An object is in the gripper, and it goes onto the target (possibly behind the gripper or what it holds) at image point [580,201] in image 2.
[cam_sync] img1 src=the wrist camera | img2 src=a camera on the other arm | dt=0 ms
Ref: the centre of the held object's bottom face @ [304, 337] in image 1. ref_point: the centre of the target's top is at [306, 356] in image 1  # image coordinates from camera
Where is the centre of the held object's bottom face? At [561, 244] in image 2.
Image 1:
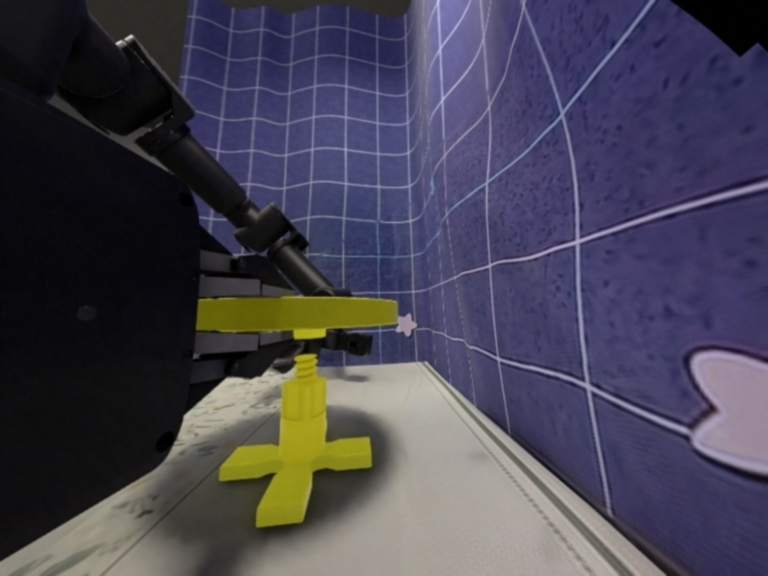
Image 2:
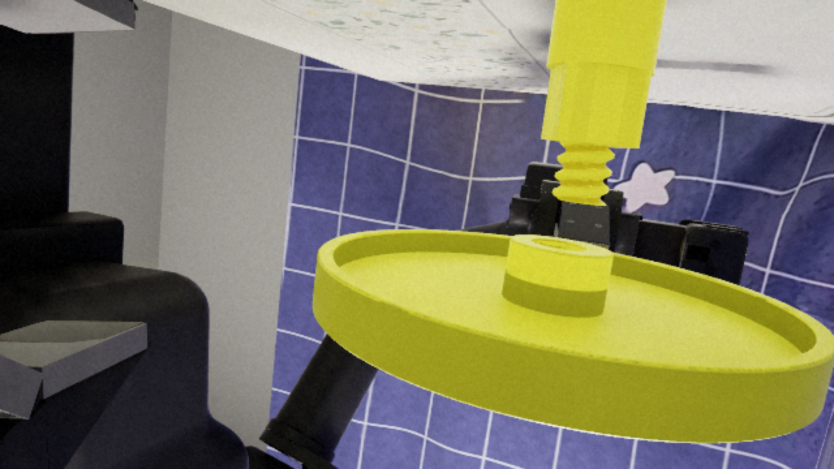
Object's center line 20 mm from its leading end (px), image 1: [305, 317]
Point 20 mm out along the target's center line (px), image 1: [307, 335]
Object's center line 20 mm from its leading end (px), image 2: [553, 292]
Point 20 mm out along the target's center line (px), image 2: [573, 249]
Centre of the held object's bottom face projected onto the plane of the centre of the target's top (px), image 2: [568, 201]
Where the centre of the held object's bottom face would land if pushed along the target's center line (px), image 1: [304, 354]
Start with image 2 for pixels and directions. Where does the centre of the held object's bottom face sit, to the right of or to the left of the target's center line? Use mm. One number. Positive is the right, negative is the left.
-5
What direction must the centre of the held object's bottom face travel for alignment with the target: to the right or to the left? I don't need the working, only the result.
Right
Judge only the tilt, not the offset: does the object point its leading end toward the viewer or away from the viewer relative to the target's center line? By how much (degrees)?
0.5 deg toward
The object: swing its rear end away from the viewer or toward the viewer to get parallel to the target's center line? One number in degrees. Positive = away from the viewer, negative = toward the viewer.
-0.5
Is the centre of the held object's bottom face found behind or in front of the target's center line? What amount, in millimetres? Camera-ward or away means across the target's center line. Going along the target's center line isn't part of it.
Unclear from this view: somewhere between 11 mm in front and 1 mm in front. I'd look again from closer, or from another side.
